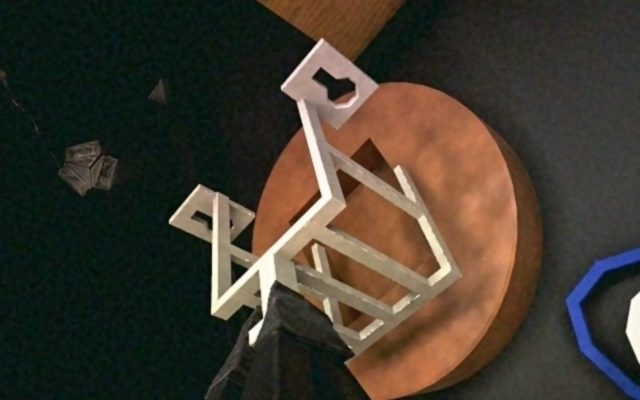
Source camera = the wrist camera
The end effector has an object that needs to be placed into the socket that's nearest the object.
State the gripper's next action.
Tilt the object's tail end 13° down in the image and 14° closer to the camera, pivoting on its leading end. Shift the object 12.4 mm up in the image and 27.1 mm farther from the camera. Then slide it straight in.

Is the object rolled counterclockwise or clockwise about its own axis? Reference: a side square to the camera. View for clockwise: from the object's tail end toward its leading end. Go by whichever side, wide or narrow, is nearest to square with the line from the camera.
Clockwise

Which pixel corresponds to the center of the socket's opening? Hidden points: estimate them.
(356, 231)

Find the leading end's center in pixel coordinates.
(378, 261)

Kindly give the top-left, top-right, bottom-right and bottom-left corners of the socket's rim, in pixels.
(369, 137), (446, 243), (342, 331), (288, 222)

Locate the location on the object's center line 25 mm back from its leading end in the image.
(341, 241)

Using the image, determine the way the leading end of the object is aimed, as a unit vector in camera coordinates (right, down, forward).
[0.74, 0.44, 0.51]

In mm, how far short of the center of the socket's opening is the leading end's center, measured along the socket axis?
12.6 mm

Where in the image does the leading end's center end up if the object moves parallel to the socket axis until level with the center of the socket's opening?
(392, 264)
